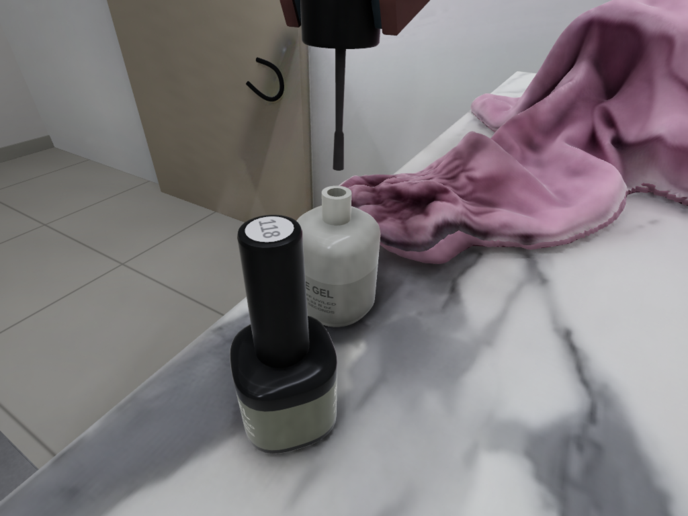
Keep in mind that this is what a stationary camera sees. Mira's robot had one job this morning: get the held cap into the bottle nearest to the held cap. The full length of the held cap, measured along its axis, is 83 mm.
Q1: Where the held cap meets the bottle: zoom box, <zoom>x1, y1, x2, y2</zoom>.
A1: <zoom>250, 60, 440, 250</zoom>
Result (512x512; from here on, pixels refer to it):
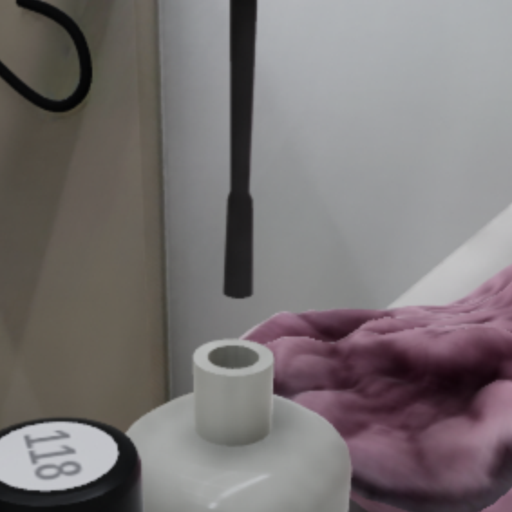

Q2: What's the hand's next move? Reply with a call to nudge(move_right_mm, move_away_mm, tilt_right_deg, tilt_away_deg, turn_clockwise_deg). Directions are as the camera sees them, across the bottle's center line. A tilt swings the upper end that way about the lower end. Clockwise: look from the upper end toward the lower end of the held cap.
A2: nudge(-0.6, 4.1, 0, 0, 0)
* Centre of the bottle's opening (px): (233, 356)
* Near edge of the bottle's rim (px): (233, 369)
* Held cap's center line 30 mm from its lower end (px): (242, 38)
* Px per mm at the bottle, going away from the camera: 3.3
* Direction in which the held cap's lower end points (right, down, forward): [-0.03, 0.81, 0.59]

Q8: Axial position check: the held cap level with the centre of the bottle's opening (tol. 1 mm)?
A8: No
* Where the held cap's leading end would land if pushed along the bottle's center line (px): (237, 370)
